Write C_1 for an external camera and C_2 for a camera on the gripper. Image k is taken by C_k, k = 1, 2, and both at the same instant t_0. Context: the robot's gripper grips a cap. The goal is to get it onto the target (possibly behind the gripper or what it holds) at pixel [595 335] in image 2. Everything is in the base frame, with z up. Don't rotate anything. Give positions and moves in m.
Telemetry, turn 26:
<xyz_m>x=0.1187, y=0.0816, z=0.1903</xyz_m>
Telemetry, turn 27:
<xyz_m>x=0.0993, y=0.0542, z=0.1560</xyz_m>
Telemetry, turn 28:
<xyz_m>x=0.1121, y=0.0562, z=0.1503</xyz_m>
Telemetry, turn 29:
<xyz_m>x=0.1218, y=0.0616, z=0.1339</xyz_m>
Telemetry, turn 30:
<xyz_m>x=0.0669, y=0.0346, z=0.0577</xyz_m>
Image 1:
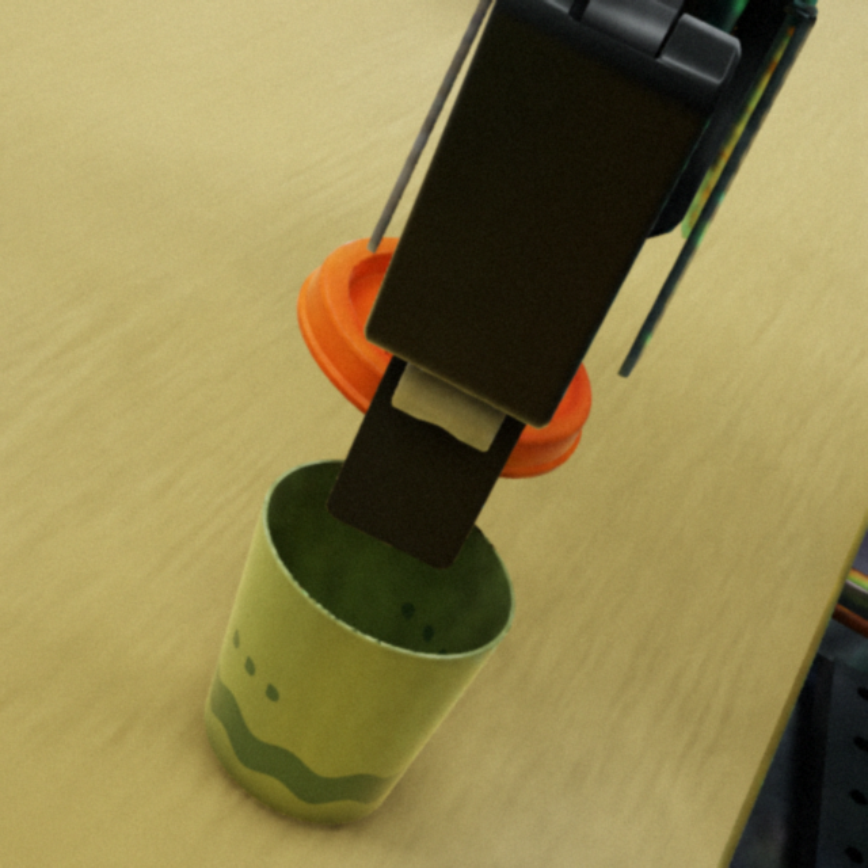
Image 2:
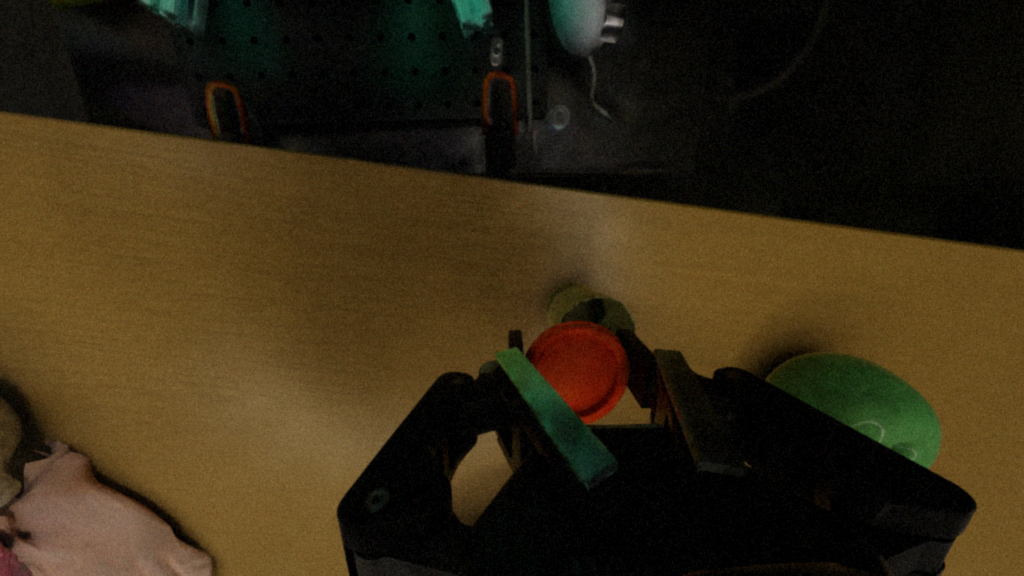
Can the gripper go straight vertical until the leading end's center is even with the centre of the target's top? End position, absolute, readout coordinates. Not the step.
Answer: x=0.0669, y=0.0346, z=0.0330
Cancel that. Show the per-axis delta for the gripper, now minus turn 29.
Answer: x=-0.0549, y=-0.0270, z=-0.0762
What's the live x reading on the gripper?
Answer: 0.0669
